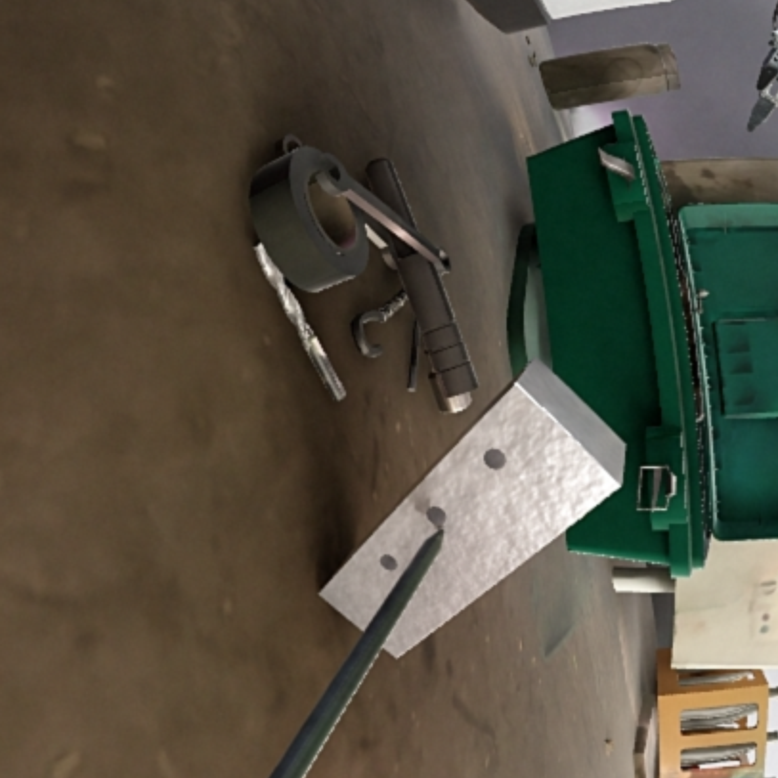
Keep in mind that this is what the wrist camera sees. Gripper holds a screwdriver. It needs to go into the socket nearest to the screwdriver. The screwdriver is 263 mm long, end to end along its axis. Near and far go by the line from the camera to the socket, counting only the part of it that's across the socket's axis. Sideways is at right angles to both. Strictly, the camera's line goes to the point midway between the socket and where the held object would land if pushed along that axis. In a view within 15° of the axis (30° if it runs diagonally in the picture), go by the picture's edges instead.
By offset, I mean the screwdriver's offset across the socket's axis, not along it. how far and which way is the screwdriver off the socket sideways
4.0 mm right
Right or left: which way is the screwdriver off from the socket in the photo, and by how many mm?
Right, 4.0 mm
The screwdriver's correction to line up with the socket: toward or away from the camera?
Toward
